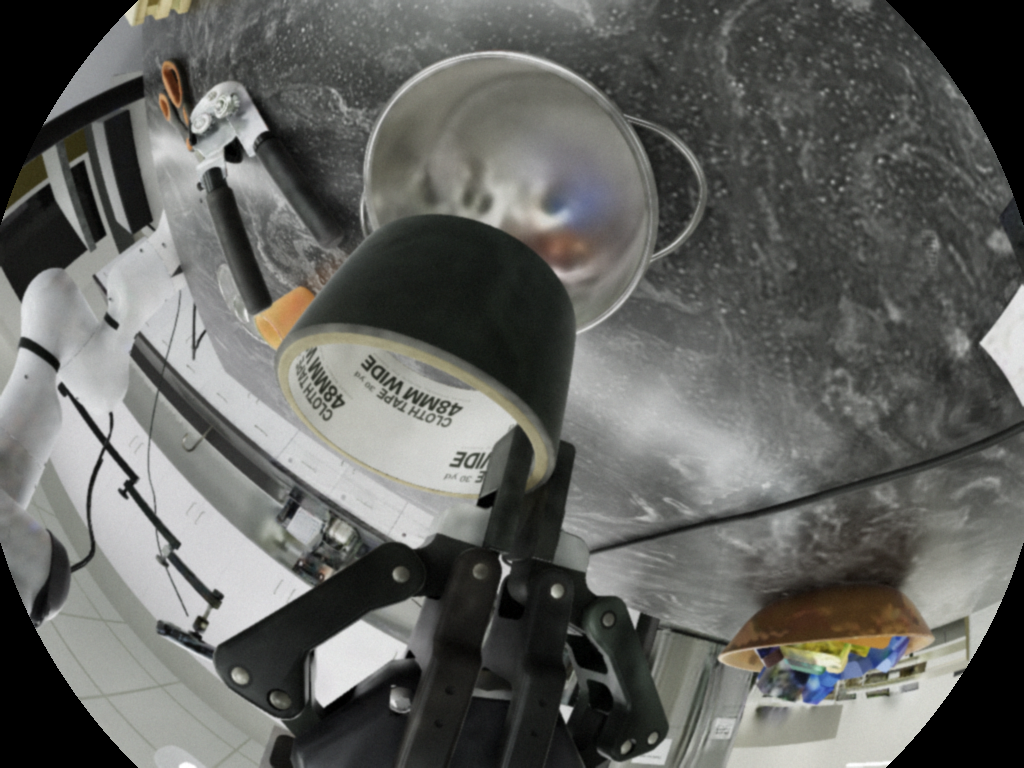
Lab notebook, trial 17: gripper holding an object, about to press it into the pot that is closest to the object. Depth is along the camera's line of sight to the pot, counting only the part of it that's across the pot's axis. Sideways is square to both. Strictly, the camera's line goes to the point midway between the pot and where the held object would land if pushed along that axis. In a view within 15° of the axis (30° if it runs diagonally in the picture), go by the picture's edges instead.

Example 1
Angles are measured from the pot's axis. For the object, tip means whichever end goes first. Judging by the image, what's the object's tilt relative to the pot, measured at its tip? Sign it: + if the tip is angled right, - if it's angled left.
-11.3°
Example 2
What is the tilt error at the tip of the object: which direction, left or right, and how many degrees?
Left, 11.3°
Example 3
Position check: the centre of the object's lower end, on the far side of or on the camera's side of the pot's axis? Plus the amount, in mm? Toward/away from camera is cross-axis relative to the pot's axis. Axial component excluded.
far side, 22.9 mm
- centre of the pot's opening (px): (487, 213)
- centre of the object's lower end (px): (453, 323)
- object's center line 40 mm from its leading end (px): (413, 414)
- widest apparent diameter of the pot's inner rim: 297 px
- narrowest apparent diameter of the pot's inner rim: 259 px
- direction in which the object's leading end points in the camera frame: [0.20, -0.77, 0.61]
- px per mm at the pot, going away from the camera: 2.2
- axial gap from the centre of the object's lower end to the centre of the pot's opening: 30.3 mm
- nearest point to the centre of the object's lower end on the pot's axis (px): (444, 246)
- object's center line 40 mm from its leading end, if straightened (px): (389, 401)
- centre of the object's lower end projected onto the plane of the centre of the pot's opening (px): (489, 282)
